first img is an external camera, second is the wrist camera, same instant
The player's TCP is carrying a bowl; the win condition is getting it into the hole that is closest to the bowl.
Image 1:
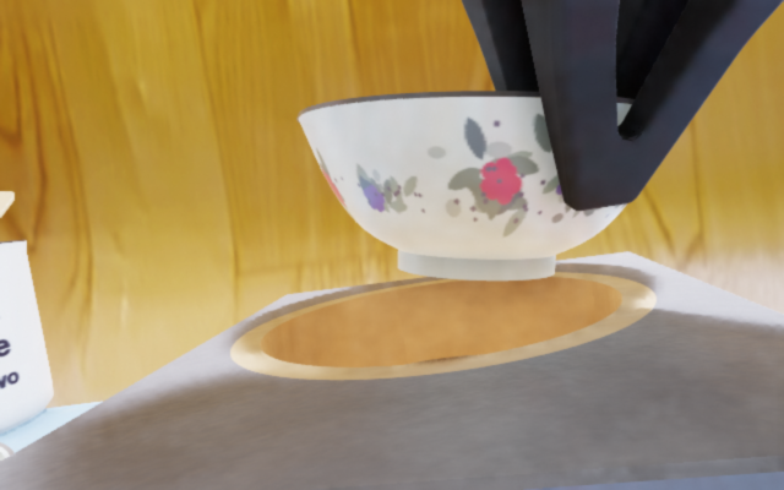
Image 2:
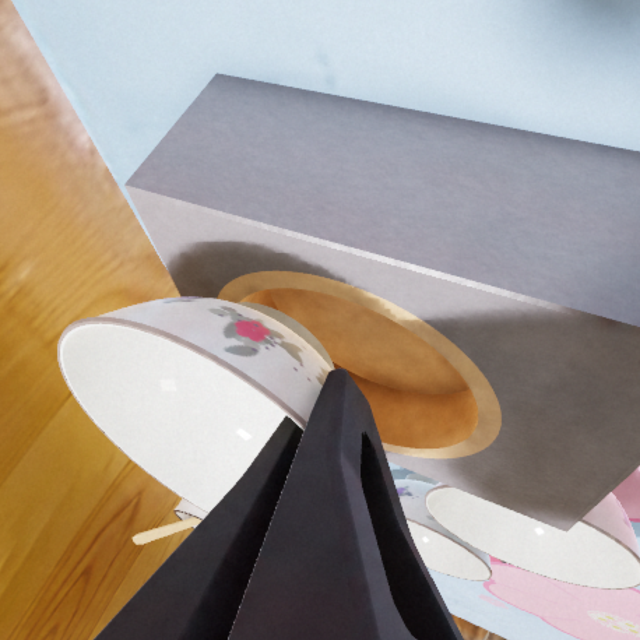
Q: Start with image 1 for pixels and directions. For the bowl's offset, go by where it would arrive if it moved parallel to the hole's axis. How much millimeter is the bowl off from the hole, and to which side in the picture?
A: 11 mm to the right
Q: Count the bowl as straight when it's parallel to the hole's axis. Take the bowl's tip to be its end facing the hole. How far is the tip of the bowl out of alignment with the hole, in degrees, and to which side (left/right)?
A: 9 degrees, left
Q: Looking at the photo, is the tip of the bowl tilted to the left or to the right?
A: To the left.
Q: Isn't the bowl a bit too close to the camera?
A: No
